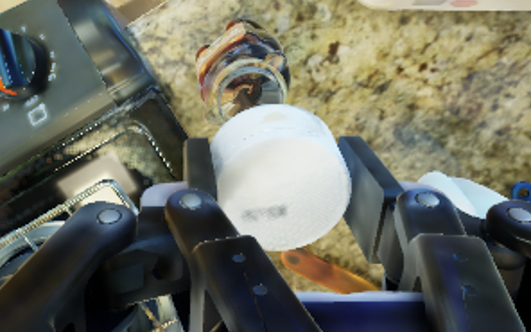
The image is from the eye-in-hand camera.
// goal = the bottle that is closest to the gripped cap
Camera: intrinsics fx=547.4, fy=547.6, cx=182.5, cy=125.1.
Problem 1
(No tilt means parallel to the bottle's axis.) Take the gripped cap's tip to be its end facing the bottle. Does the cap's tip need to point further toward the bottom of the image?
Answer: Yes
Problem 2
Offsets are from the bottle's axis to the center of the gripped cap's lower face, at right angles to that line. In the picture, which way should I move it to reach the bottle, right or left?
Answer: right
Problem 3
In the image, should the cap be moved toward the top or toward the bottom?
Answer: Bottom
